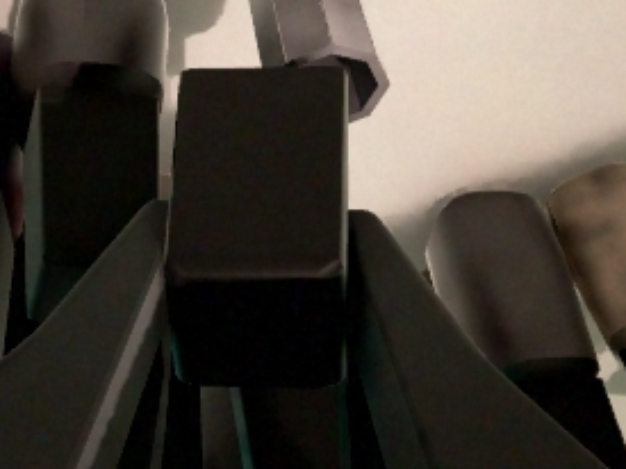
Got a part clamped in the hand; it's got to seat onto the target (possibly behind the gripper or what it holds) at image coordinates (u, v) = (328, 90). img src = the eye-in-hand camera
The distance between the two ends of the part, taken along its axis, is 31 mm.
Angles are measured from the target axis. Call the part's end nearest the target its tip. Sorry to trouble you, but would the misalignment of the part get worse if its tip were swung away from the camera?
Yes
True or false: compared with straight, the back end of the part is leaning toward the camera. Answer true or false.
true
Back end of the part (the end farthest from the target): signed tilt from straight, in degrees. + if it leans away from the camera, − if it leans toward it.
-14°
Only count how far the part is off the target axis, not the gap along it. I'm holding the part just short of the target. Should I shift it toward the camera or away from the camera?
I should shift it toward the camera.
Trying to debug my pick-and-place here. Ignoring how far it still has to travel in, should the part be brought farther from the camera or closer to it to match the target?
Closer
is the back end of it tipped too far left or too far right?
left
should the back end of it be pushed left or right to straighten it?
right
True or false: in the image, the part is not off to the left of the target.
False
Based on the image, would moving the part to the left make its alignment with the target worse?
Yes
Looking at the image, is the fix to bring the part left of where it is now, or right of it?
The fix is to bring it right.
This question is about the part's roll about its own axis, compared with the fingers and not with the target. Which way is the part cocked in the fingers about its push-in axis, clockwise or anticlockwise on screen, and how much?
anticlockwise, 5°
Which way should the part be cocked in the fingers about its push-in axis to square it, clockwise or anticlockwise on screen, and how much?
clockwise, 5°
